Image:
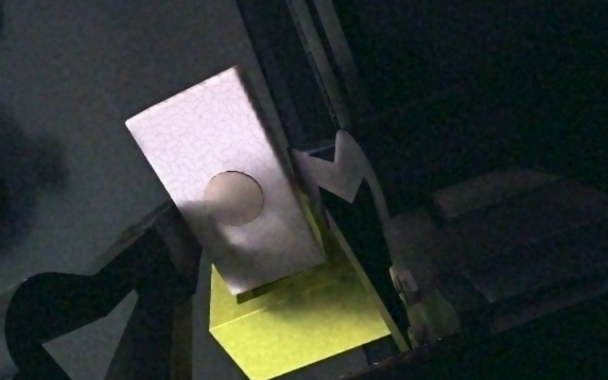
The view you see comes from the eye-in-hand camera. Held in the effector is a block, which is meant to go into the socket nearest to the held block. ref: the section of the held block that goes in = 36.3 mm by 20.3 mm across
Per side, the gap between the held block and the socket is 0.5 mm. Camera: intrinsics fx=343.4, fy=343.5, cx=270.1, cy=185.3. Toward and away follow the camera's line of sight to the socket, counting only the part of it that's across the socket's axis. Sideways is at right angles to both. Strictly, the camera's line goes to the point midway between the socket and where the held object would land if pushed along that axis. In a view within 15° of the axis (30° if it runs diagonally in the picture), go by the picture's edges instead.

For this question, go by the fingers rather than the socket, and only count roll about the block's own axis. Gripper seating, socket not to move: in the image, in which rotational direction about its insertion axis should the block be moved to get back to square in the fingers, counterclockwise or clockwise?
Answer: Counterclockwise
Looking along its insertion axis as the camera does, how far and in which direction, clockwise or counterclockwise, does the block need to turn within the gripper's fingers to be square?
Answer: It needs to turn 6.5° counterclockwise in the fingers.
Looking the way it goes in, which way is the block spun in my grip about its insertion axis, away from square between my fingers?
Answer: Clockwise
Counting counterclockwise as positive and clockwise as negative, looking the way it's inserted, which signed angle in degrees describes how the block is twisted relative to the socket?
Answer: -4.3°
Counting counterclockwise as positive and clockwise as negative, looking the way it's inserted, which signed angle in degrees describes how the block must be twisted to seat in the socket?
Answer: 4.3°
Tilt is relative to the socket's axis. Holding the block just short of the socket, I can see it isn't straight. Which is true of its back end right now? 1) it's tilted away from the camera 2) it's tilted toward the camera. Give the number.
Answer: 1
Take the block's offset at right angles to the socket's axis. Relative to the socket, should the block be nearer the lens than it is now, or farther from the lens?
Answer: Farther
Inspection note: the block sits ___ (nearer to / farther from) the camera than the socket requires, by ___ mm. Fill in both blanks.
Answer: Nearer to, 2 mm
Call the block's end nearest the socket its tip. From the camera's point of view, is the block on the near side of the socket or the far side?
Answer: The near side.
